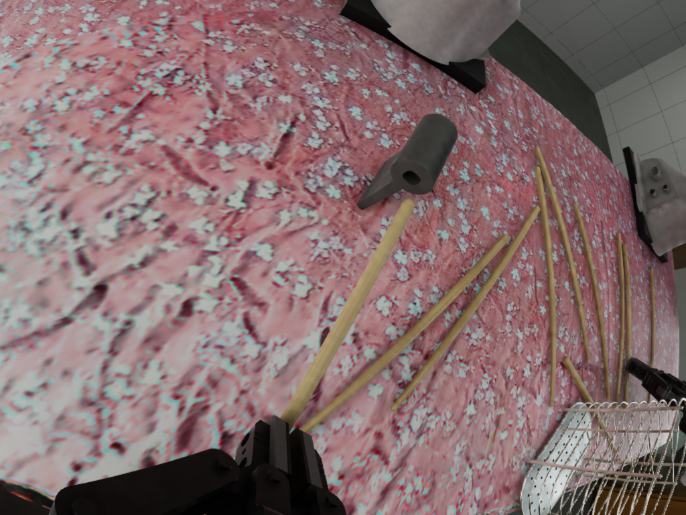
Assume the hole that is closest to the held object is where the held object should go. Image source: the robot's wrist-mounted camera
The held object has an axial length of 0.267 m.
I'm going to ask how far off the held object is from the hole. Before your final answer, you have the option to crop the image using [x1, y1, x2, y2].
[380, 160, 480, 260]
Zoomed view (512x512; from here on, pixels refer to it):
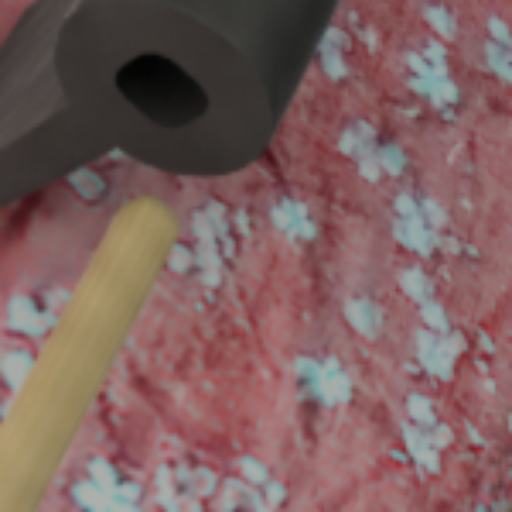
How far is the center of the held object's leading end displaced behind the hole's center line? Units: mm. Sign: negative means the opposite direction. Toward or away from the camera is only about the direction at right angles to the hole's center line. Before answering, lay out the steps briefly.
Leading end at (156, 208), hole at (161, 91)
Gap along the axis ≈ 8.5 mm
Pushed straight in, it lands at (183, 157)
Its miss has a component of 47.0 px away from the viewer
Scale that way ≈ 5.54 px/mm
Offset = 47.0 / 5.54 = 8.5 mm
Final answer: +8.5
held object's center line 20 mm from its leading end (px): (86, 338)
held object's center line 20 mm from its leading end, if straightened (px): (85, 338)
